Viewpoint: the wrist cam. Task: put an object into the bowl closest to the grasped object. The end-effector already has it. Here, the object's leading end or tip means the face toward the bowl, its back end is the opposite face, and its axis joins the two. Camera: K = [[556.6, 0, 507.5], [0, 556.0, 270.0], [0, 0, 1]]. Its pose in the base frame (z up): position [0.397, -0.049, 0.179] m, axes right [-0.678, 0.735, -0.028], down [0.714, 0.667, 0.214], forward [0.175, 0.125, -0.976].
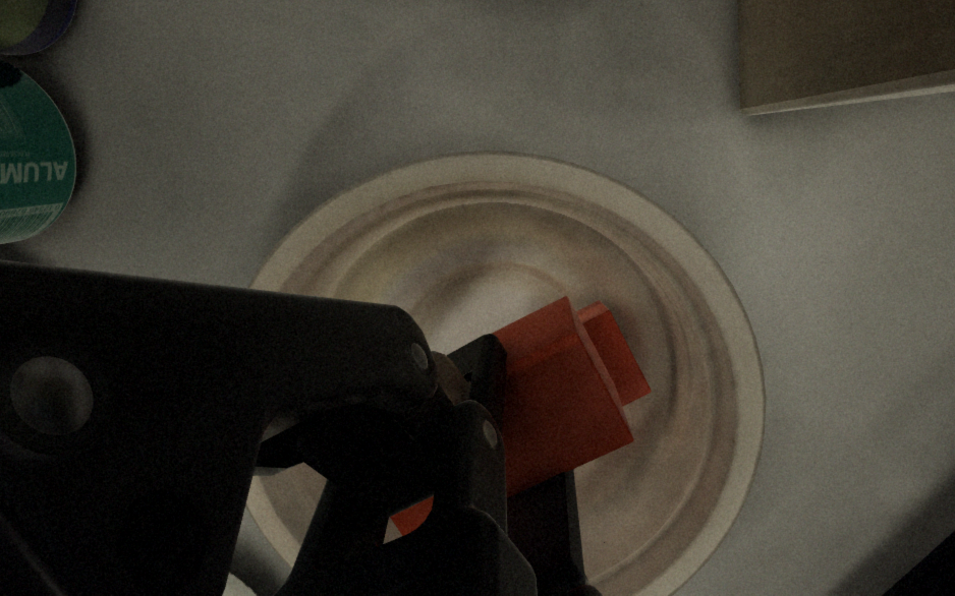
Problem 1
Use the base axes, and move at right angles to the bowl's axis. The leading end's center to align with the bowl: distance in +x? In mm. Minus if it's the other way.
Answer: 11.3
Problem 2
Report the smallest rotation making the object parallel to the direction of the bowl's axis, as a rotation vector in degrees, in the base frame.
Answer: [0, -1, 0]
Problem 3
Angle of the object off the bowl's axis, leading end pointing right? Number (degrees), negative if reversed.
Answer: 0
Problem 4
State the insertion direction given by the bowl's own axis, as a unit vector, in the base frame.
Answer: [0.00, 0.00, -1.00]
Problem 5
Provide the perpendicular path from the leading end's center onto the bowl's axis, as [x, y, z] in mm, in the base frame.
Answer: [11.3, 7.6, 0.0]
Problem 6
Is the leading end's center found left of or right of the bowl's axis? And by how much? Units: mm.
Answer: Right, 0.4 mm
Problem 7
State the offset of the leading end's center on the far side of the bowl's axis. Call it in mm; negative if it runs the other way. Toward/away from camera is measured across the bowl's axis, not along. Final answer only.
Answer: -13.6
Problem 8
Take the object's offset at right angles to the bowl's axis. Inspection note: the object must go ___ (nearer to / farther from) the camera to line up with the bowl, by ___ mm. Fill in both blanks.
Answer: Farther from, 13.6 mm
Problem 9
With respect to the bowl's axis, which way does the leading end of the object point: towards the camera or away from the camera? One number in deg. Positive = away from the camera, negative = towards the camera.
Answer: -1
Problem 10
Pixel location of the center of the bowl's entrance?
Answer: (488, 428)
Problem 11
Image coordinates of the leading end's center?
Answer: (494, 387)
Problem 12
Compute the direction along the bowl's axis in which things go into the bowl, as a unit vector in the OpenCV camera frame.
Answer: [0.03, -0.21, 0.98]
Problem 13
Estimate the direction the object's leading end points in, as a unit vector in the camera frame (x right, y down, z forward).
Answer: [0.03, -0.23, 0.97]
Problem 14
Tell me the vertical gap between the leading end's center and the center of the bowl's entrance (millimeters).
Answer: 2.0 mm
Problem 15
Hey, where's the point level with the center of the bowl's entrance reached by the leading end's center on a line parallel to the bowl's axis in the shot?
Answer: (495, 384)
